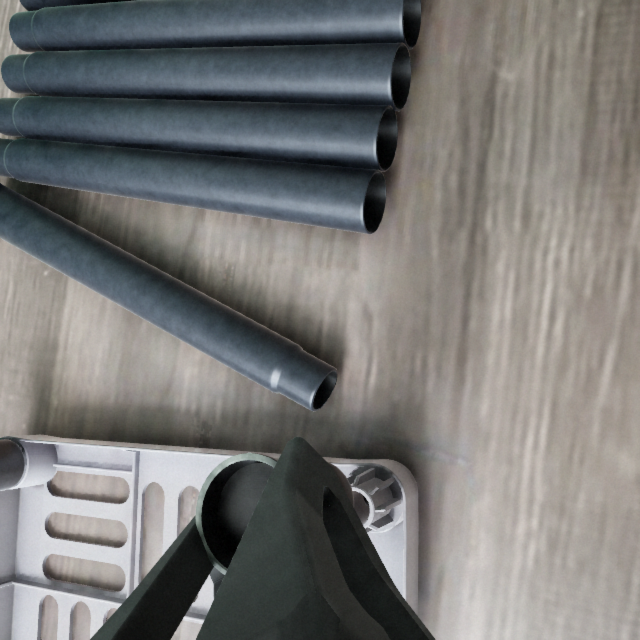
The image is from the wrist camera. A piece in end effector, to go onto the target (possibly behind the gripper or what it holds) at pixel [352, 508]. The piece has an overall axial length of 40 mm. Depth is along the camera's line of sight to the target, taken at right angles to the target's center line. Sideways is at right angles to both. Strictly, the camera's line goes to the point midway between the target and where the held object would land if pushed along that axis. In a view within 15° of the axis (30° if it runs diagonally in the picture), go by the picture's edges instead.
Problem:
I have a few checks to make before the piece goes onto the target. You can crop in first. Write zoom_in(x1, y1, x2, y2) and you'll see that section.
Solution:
zoom_in(260, 370, 490, 600)
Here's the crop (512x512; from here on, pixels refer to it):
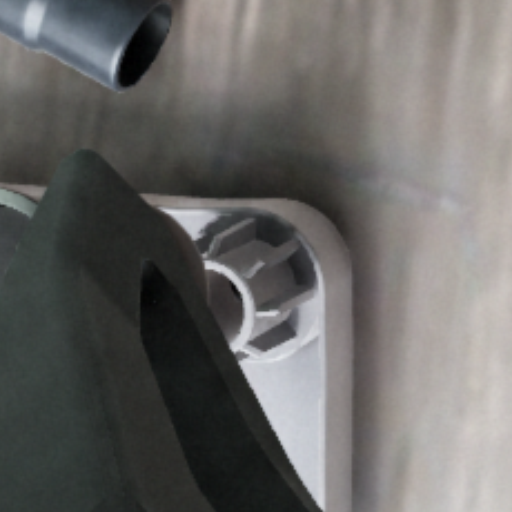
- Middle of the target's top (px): (206, 309)
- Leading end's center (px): (128, 290)
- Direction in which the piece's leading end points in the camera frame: [0.38, 0.18, 0.91]
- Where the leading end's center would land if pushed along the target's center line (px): (206, 254)
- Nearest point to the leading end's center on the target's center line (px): (128, 354)
